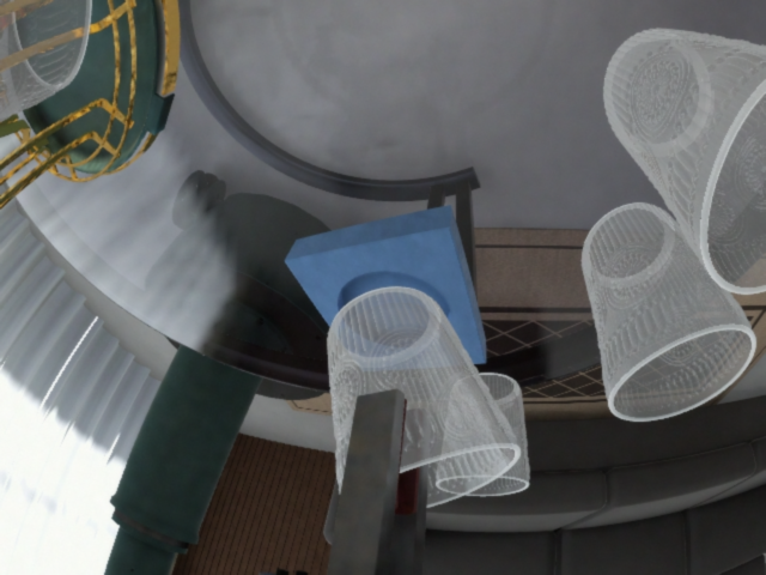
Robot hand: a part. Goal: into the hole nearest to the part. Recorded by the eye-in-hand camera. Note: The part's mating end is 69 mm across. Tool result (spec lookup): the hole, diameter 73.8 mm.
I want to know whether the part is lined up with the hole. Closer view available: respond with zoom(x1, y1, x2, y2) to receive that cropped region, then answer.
zoom(120, 100, 580, 560)
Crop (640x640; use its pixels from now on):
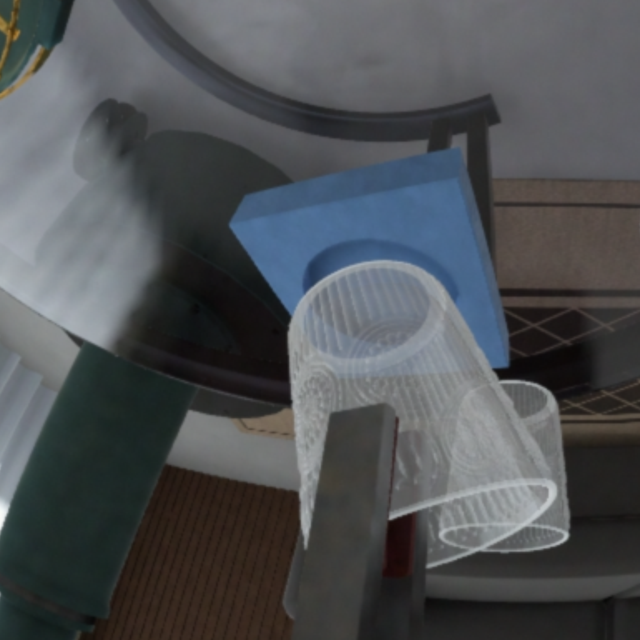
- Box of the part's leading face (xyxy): [292, 258, 440, 365]
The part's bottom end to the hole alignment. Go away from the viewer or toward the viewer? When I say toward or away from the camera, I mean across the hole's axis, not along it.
Away
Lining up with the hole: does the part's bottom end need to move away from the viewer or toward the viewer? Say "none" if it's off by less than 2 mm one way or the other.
Away
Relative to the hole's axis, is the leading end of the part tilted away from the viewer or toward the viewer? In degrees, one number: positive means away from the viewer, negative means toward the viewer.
+8
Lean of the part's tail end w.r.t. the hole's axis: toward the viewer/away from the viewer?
Toward
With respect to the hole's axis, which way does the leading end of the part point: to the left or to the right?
Left
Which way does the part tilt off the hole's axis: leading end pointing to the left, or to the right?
Left
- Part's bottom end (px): (368, 317)
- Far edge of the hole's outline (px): (370, 342)
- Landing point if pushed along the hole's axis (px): (375, 281)
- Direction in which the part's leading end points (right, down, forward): [-0.22, -0.63, 0.74]
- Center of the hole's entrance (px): (379, 298)
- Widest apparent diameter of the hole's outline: 159 px
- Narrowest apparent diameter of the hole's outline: 103 px
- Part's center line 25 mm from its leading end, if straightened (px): (357, 367)
